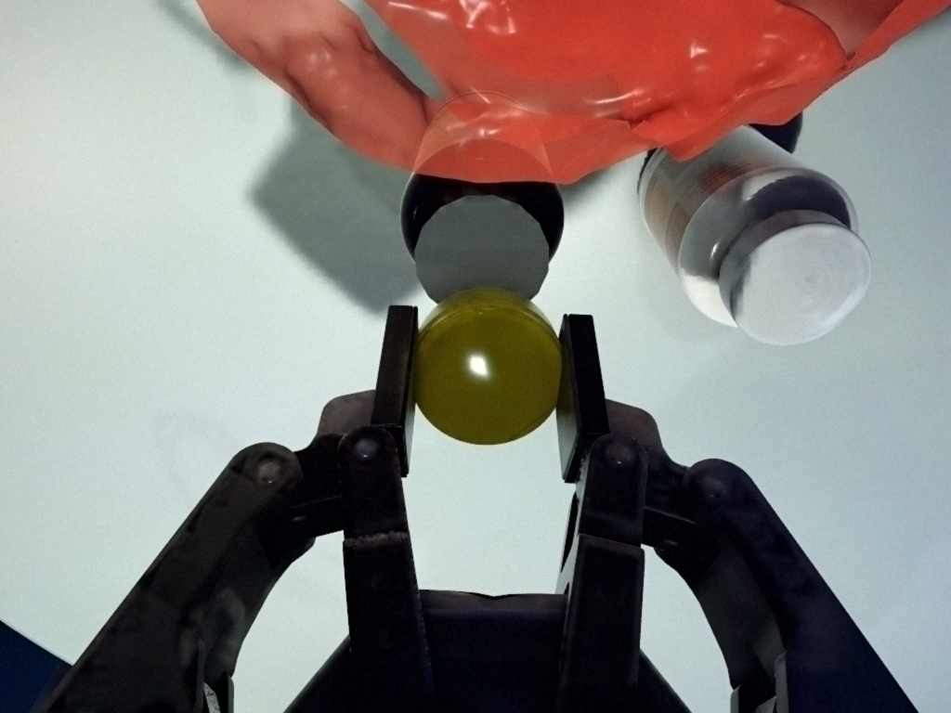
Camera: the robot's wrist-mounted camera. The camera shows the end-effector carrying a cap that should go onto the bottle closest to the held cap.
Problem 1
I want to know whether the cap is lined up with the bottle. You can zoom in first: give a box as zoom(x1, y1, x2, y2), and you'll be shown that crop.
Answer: zoom(270, 150, 700, 580)
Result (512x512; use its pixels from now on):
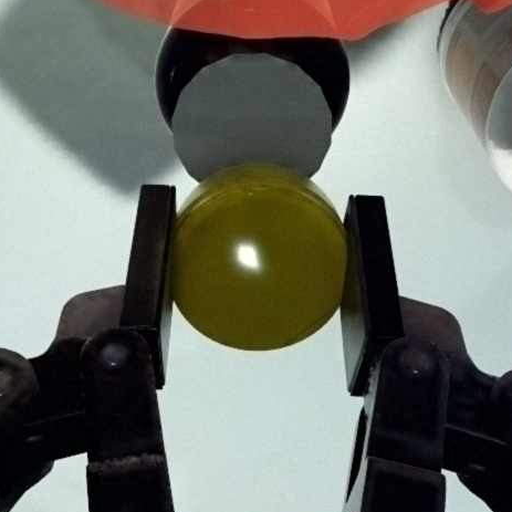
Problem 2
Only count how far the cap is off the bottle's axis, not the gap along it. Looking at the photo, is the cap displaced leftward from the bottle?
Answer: No
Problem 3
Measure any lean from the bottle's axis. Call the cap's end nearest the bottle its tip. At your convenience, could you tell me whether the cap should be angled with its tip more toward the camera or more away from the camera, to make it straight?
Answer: Toward
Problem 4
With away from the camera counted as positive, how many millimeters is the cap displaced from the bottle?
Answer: 24.0 mm
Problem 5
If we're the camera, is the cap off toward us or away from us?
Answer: away from us
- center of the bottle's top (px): (251, 132)
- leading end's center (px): (256, 245)
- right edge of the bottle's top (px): (332, 131)
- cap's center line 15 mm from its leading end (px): (258, 275)
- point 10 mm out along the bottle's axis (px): (251, 151)
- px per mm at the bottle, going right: 4.5
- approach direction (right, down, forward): [0.01, -0.54, 0.84]
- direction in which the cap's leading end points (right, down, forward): [-0.01, -0.42, 0.91]
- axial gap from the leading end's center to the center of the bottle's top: 9.4 mm
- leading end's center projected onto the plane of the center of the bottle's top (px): (256, 224)
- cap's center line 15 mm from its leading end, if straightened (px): (257, 283)
